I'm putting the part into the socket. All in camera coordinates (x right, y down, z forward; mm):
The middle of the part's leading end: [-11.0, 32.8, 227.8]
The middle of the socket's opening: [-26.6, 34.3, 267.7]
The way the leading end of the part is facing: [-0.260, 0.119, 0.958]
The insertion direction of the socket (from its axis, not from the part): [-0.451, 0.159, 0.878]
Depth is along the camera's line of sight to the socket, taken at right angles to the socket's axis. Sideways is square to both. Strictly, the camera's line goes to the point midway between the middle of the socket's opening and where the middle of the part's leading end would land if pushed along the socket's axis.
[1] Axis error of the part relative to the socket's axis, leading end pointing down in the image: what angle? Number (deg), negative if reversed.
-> -2
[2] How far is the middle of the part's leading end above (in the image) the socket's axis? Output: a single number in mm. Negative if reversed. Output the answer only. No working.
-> -5.2
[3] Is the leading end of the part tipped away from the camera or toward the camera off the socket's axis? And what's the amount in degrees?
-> 12° away
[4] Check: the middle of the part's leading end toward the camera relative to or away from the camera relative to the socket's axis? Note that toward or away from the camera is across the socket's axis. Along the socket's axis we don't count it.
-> Toward
